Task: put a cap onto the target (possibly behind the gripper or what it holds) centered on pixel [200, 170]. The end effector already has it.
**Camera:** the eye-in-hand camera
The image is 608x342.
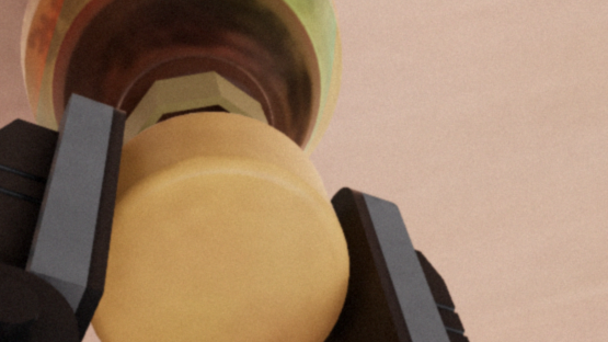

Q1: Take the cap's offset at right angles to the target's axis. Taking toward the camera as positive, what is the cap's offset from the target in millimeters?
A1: 5.3 mm
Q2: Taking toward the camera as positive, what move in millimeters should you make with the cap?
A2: -5.3 mm
